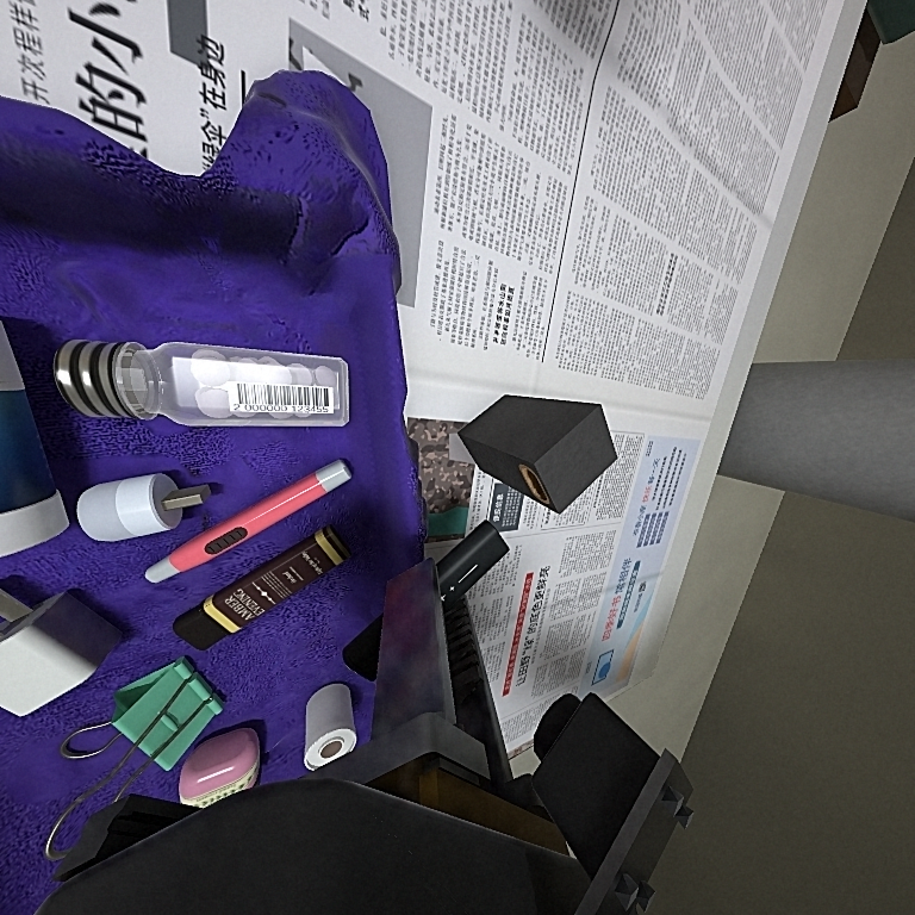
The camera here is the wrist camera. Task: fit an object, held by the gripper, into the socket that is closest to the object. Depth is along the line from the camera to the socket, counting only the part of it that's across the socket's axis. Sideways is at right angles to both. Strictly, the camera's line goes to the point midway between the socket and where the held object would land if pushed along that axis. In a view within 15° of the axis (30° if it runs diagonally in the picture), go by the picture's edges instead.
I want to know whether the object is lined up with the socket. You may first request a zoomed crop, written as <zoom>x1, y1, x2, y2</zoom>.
<zoom>430, 430, 640, 640</zoom>
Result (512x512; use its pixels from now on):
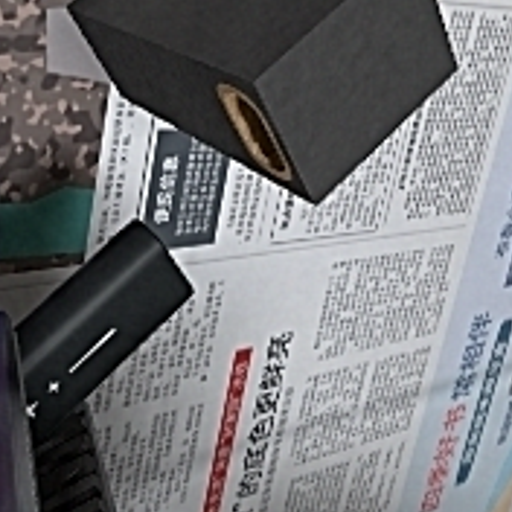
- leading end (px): [165, 255]
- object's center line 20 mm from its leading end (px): [90, 325]
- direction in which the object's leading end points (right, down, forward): [0.75, -0.62, 0.20]
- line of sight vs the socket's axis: 70 degrees
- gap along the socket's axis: 30.1 mm
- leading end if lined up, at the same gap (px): [146, 230]
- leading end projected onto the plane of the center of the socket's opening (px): [271, 156]
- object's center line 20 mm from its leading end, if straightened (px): [89, 325]
